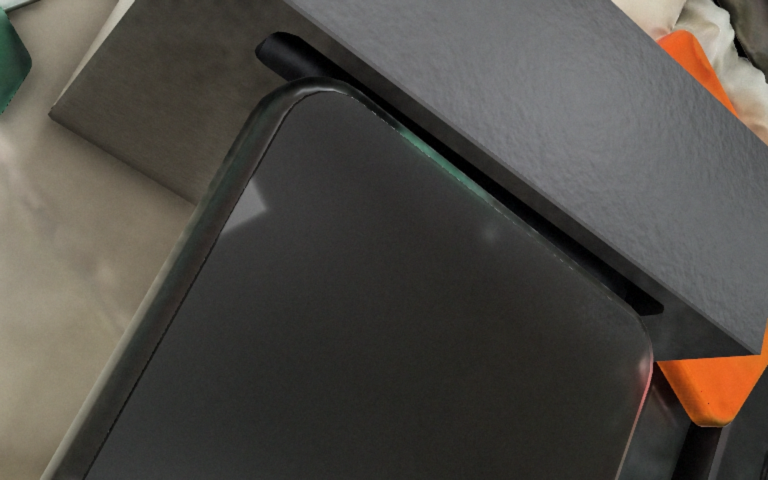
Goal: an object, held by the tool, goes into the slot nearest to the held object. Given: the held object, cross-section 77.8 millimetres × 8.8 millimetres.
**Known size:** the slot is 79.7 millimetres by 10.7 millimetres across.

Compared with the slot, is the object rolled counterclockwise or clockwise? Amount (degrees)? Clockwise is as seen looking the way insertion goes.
2.0 deg clockwise
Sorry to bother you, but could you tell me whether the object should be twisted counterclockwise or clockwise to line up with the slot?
Counterclockwise
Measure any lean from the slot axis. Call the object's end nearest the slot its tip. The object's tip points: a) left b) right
b
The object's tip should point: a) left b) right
a
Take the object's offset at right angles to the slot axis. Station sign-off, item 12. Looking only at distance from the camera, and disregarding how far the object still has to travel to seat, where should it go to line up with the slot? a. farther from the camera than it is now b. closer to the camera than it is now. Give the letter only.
a
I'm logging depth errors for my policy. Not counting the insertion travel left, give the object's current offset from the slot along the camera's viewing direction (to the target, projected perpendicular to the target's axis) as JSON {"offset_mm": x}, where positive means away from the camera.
{"offset_mm": -1.5}
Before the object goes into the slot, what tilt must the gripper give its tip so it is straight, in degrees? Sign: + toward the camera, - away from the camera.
-3.6°
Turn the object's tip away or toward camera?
away
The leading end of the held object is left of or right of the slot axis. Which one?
right
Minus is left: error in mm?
3.0 mm
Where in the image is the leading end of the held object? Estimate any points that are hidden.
(496,209)
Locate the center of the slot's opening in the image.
(479,194)
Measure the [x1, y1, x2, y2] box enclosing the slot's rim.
[257, 33, 657, 314]
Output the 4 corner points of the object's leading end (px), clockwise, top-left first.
(306,77), (334,63), (655,319), (617,319)
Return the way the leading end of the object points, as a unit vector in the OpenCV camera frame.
[0.41, -0.85, 0.33]
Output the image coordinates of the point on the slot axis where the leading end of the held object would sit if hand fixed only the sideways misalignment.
(475,207)
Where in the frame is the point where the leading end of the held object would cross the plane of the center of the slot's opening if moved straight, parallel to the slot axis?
(500,196)
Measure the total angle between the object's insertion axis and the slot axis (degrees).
5.4
